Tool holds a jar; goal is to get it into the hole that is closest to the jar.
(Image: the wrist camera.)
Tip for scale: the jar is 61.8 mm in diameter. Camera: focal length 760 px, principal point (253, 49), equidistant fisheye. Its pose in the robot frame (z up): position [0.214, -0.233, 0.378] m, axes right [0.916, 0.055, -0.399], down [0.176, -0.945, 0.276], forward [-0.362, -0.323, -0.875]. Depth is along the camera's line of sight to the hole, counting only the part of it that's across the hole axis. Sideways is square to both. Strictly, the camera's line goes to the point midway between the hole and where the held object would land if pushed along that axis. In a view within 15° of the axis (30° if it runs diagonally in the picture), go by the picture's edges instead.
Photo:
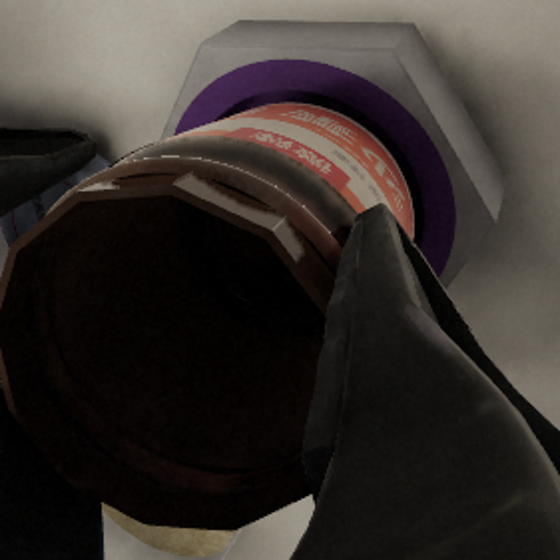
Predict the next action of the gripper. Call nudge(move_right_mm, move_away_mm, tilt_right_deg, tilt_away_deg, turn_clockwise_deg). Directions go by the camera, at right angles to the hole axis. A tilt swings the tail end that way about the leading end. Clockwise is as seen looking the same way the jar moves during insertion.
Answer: nudge(-0.5, 0.6, 1, 18, 0)

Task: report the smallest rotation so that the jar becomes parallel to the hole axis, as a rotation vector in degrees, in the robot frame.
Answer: [17, -7, 0]

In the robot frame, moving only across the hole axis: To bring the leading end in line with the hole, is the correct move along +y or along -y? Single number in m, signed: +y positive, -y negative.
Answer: -0.0003

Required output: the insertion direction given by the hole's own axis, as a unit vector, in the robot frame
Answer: [0.00, 0.00, -1.00]

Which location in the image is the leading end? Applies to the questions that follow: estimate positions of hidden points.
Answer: (294, 220)

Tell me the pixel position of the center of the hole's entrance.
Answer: (303, 206)

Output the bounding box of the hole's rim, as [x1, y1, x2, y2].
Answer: [193, 90, 424, 308]

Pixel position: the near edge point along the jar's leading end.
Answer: (362, 131)

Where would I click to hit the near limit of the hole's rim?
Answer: (369, 117)

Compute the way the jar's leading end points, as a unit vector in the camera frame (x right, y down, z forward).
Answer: [0.25, -0.01, 0.97]

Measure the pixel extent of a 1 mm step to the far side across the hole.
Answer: 3.1

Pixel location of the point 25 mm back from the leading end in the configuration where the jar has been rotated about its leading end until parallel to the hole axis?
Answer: (256, 270)

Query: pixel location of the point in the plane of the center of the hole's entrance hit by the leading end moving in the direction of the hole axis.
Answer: (305, 206)
